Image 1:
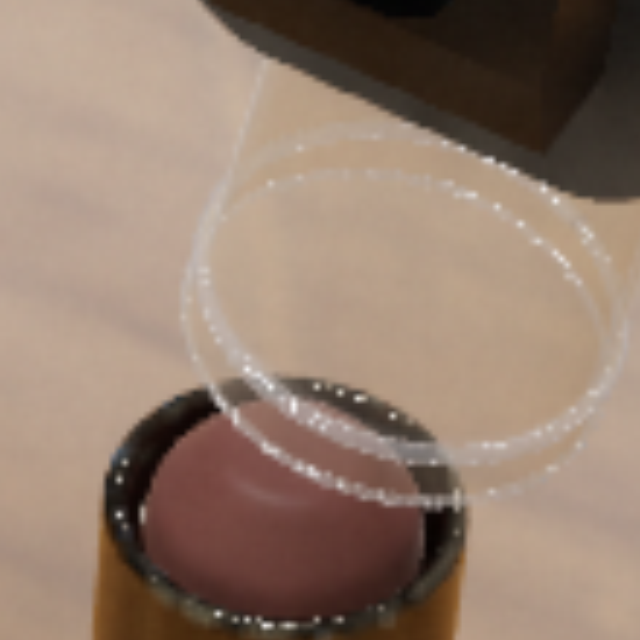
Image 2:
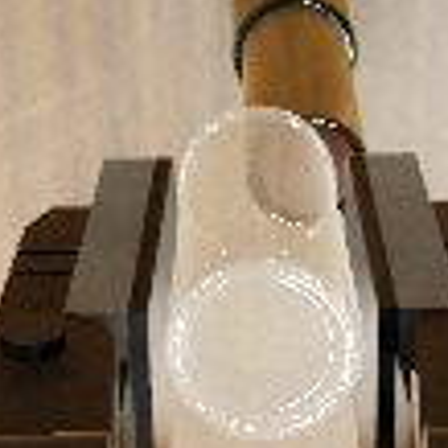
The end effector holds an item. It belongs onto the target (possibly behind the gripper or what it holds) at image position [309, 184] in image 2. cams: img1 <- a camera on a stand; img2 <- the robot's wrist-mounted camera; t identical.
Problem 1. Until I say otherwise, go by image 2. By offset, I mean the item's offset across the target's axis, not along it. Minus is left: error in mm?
-6 mm

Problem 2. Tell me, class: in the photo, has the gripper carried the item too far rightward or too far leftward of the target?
It has carried it too far leftward.

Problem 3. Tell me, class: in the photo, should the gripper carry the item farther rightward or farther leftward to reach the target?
It should carry it farther rightward.

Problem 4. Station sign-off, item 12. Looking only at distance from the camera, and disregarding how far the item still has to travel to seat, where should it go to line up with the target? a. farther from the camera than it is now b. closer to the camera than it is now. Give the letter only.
a

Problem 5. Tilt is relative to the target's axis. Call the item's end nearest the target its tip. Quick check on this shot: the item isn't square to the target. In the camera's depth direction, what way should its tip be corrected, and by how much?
Toward the camera, 9°
